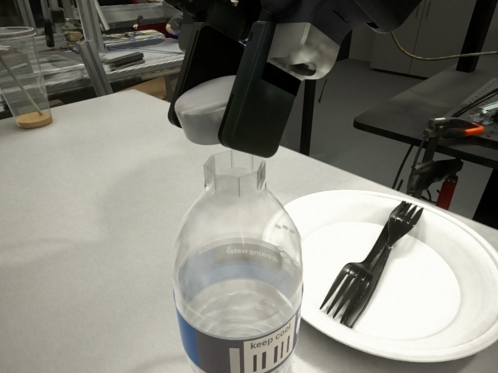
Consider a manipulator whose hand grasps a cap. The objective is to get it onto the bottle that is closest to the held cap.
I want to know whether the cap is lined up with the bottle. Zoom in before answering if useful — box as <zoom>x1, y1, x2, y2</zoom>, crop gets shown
<zoom>160, 50, 300, 190</zoom>
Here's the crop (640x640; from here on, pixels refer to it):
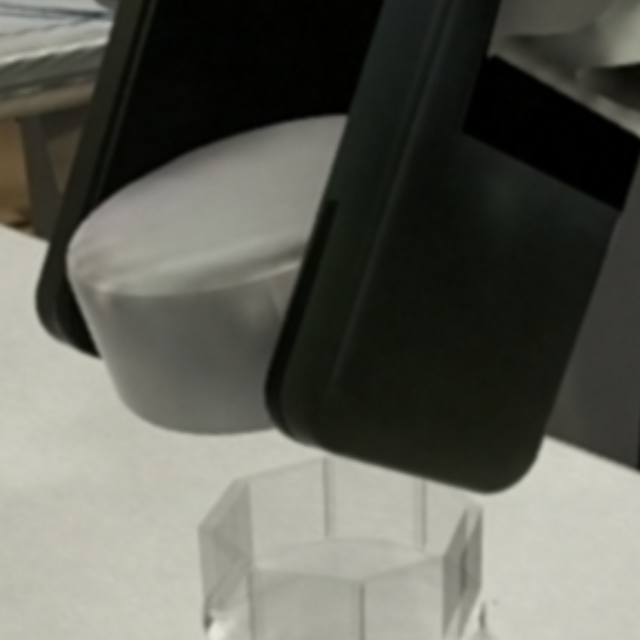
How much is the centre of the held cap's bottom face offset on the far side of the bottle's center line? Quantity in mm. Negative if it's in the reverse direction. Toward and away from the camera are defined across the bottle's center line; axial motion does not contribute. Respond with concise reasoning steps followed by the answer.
Lower end at (298, 336), bottle at (341, 517)
Gap along the axis ≈ 17.0 mm
Pushed straight on, it lands at (306, 528)
Its miss has a component of 10.2 px closer to the camera
Scale that way ≈ 5.6 px/mm
Offset = 10.2 / 5.6 = 1.8 mm
Final answer: -1.8
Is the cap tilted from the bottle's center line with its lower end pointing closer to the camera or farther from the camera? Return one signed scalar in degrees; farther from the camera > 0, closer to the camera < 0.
5
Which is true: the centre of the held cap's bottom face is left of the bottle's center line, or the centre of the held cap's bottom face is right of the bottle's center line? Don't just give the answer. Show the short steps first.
Lower end at (298, 336), bottle at (341, 517)
Gap along the axis ≈ 17.0 mm
Pushed straight on, it lands at (306, 528)
Its miss has a component of 35.3 px left
Scale that way ≈ 11.86 px/mm
Offset = 35.3 / 11.86 = 3.0 mm
Final answer: Left
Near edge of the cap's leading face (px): (303, 430)
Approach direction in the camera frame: [0.01, 0.85, 0.53]
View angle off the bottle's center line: 62 degrees
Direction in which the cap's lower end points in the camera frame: [0.24, 0.77, 0.59]
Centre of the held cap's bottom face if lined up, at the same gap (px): (335, 327)
